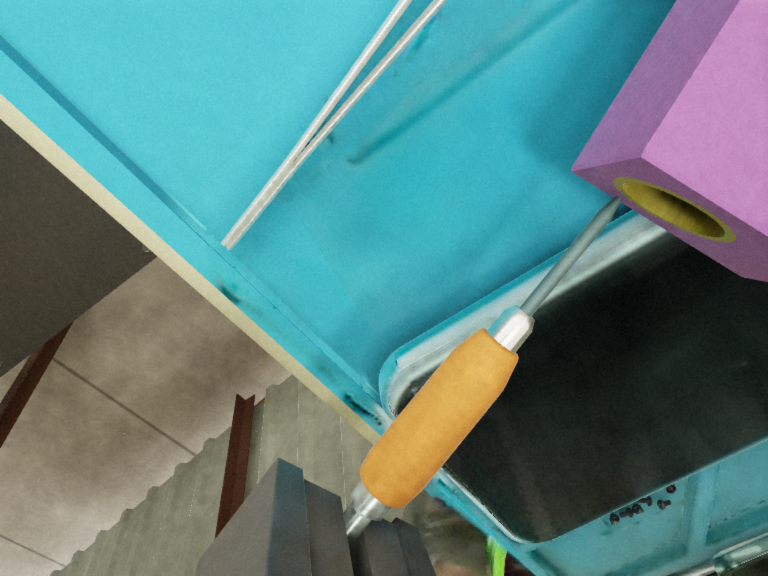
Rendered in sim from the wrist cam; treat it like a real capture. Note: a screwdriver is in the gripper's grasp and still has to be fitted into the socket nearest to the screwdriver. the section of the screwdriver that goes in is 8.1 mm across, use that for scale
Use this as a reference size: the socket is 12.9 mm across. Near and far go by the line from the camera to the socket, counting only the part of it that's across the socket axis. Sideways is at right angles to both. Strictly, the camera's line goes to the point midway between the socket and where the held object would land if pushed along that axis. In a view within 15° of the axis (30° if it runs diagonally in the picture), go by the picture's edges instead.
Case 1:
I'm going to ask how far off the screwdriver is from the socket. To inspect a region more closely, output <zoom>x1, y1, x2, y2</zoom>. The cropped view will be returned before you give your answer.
<zoom>438, 70, 768, 400</zoom>
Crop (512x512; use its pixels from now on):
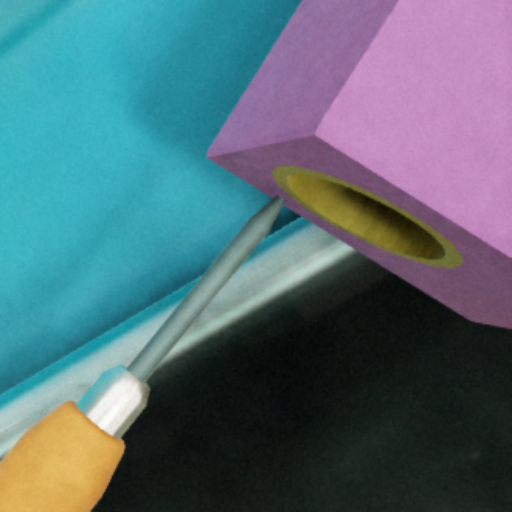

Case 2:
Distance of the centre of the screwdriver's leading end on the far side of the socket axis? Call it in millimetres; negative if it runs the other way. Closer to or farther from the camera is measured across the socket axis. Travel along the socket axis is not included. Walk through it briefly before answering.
Leading end at [282, 196], socket at [362, 217]
Gap along the axis ≈ 0.3 mm
Pushed straight in, it lands at [284, 193]
Its miss has a component of 15.0 px farther from the camera
Scale that way ≈ 2.79 px/mm
Offset = 15.0 / 2.79 = 5.4 mm
Answer: 5.4

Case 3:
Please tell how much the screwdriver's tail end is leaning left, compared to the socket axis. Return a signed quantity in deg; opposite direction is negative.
7
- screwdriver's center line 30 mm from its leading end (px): [64, 462]
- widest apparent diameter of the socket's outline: 176 px
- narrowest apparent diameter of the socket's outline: 39 px
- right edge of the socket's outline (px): [442, 258]
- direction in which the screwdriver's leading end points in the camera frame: [0.59, -0.78, -0.17]
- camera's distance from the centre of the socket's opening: 7.8 cm
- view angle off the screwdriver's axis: 80 degrees
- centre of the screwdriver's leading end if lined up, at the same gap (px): [360, 220]
